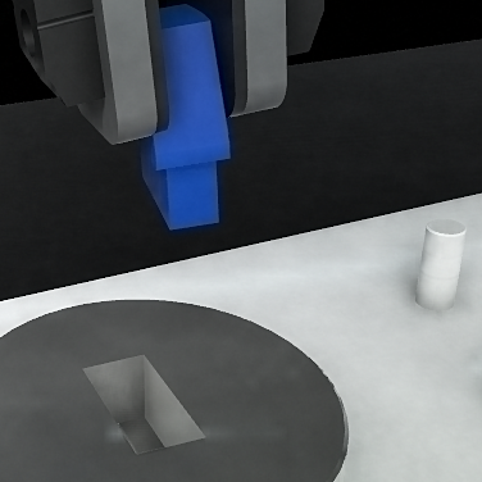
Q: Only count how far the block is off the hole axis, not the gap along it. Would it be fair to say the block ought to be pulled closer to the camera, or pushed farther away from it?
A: pulled
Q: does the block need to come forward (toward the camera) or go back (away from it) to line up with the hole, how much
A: forward, 2.1 mm
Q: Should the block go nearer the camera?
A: Yes
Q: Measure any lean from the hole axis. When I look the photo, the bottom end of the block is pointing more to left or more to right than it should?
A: right
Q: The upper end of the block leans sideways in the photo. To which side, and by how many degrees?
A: Left, 4°
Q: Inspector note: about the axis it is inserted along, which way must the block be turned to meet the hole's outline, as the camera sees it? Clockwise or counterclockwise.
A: counterclockwise
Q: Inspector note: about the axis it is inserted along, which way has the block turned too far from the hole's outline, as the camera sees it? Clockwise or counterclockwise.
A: clockwise
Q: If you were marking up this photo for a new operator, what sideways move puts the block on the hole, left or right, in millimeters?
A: Left, 5.5 mm
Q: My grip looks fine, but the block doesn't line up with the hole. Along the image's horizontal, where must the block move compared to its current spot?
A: To the left of it.
